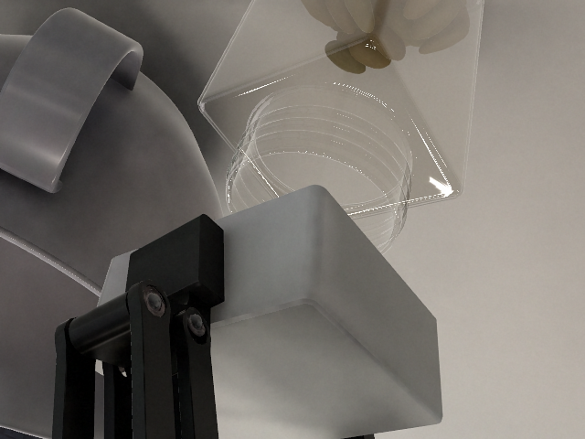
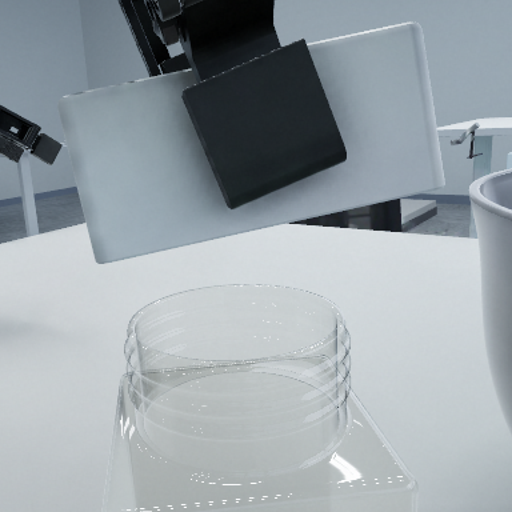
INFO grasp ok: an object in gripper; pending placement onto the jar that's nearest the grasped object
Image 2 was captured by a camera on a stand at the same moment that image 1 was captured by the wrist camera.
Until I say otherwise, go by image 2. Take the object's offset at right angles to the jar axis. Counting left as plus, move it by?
4 mm

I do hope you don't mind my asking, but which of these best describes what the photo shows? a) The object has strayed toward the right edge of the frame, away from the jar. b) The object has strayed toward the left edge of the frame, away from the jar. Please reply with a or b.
a

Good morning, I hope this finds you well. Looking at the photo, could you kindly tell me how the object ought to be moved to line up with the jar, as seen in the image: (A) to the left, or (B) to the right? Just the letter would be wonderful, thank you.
A

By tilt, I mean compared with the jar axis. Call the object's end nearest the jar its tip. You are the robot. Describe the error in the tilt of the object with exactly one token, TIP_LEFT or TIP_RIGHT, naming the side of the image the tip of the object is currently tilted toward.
TIP_RIGHT

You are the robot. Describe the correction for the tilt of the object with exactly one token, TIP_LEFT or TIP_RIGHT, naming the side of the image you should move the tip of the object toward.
TIP_LEFT

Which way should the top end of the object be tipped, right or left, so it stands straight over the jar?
It should be tipped right.

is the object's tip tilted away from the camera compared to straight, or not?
no

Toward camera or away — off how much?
2 mm away from the camera.

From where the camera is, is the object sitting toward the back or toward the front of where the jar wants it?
back

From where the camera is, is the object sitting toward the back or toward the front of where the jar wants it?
back
